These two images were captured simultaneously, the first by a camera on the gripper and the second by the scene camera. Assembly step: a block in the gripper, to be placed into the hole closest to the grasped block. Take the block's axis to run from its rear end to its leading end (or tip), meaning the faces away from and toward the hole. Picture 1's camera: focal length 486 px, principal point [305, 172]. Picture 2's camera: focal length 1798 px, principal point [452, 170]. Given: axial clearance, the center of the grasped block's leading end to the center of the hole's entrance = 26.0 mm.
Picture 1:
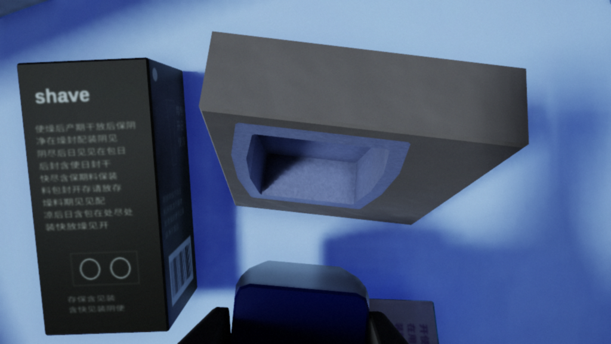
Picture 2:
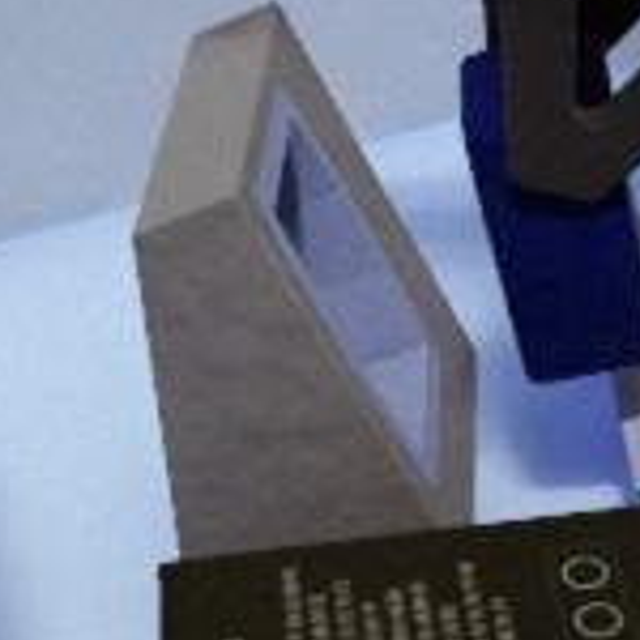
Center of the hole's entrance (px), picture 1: [312, 176]
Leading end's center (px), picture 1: [303, 273]
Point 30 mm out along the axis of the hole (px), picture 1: [301, 290]
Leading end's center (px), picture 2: [492, 223]
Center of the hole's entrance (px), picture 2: [357, 285]
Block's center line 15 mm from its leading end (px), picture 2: [582, 205]
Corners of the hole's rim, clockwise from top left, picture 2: [292, 108], [427, 340], [422, 465], [272, 220]
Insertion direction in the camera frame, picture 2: [-0.91, 0.35, 0.23]
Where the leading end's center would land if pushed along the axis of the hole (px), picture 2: [351, 276]
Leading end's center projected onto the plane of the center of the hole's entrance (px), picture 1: [313, 174]

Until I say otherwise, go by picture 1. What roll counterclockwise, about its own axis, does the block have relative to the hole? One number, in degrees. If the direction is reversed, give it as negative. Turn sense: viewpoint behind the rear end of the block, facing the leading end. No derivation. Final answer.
2

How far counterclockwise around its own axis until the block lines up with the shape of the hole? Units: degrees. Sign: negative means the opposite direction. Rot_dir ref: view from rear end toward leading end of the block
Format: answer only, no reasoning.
-2

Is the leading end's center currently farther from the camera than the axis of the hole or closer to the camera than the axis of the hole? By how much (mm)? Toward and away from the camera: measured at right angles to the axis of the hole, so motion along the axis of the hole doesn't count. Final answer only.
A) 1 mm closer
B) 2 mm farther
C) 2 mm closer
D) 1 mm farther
C

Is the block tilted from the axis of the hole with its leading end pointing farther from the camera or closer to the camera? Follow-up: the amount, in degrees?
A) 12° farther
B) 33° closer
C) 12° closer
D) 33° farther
C

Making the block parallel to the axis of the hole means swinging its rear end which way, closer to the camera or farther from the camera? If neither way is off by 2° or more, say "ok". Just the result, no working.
Closer

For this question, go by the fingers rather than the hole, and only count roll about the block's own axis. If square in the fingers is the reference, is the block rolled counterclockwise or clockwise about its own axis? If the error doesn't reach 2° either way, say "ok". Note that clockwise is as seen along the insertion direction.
ok

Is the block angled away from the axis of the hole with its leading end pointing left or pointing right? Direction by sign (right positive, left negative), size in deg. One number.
-1

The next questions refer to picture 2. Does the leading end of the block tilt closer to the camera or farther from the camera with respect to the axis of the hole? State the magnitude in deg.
7° closer

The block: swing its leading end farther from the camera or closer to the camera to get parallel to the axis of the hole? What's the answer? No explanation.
Farther
